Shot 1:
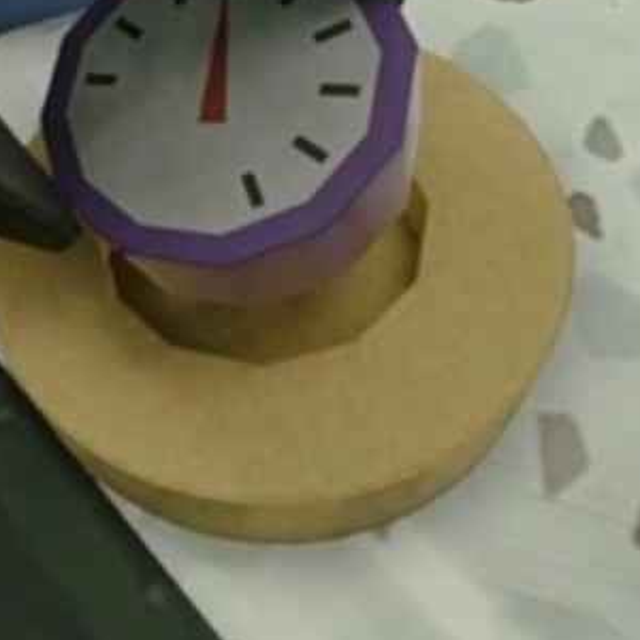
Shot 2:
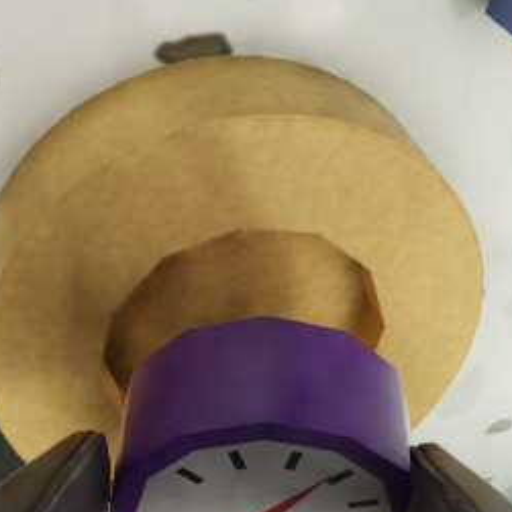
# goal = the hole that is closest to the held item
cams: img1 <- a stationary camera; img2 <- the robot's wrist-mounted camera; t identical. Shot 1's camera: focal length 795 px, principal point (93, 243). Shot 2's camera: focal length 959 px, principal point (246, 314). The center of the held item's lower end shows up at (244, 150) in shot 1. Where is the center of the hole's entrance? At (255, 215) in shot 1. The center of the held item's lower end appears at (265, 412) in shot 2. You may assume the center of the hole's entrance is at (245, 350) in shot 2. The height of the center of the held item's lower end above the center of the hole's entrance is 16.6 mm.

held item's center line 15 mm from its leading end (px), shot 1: (221, 103)
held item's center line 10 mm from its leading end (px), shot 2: (264, 462)
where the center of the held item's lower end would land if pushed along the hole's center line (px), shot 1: (250, 216)
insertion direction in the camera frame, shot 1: [0.21, 0.54, 0.81]
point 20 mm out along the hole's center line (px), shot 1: (248, 134)

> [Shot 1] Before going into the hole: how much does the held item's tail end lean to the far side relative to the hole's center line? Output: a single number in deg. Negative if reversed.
-14

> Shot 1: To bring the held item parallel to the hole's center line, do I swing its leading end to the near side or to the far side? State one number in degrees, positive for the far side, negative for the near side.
-14
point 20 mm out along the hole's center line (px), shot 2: (274, 427)
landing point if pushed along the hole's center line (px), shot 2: (242, 349)

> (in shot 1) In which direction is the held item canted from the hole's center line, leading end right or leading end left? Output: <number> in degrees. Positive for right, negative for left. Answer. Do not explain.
9

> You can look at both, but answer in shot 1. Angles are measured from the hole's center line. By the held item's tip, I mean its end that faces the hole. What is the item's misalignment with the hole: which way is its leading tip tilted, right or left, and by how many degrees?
Right, 9 degrees

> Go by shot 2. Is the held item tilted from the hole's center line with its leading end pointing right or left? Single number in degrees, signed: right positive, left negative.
16

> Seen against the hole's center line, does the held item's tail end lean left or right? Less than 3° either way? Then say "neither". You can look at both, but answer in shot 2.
left
